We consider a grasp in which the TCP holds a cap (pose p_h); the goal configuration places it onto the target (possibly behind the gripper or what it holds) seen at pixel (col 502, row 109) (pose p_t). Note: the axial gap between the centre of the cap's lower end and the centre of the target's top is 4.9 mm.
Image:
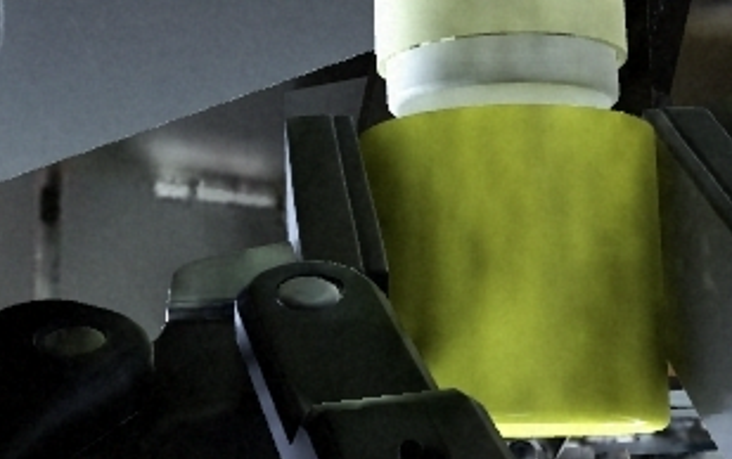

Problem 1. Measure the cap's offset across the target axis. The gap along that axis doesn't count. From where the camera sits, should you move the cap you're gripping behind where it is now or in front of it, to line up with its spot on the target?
Behind
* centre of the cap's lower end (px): (503, 138)
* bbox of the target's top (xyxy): [389, 82, 620, 133]
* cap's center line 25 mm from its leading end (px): (513, 382)
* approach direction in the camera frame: [0.00, -0.97, 0.23]
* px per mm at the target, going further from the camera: 2.0
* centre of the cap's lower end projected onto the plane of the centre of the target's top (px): (501, 92)
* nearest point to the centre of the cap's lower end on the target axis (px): (504, 152)
